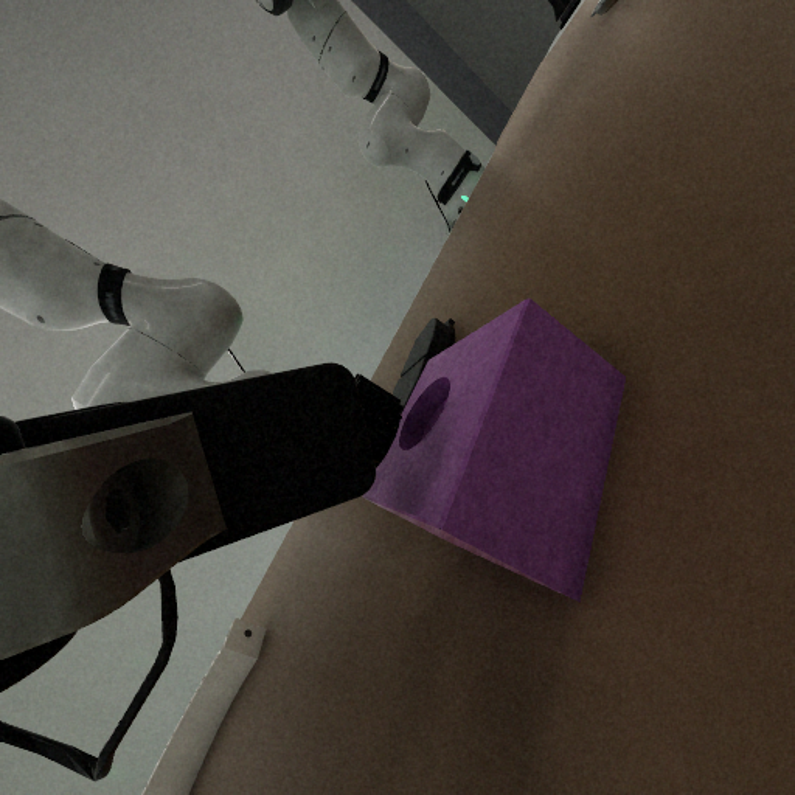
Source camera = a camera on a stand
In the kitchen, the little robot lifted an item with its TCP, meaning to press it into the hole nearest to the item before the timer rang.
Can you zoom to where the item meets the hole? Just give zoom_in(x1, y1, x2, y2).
zoom_in(240, 260, 600, 620)
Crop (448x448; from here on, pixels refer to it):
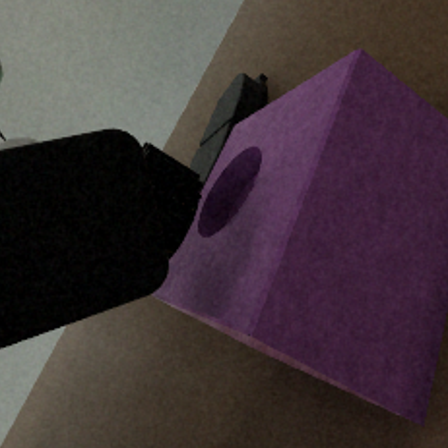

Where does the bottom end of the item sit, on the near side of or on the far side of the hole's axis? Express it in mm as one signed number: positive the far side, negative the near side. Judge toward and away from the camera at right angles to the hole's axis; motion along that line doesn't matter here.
-13.5

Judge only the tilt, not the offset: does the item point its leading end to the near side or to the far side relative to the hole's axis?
far side

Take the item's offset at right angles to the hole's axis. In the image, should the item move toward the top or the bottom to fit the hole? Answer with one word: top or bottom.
top

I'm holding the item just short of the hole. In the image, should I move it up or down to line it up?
up
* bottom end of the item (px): (170, 226)
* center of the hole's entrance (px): (227, 190)
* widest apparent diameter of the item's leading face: 122 px
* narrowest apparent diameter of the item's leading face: 41 px
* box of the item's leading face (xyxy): [137, 175, 206, 284]
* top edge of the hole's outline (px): (254, 146)
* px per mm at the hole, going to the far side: 1.6
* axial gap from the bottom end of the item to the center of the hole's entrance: 10.2 mm
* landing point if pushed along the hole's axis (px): (219, 255)
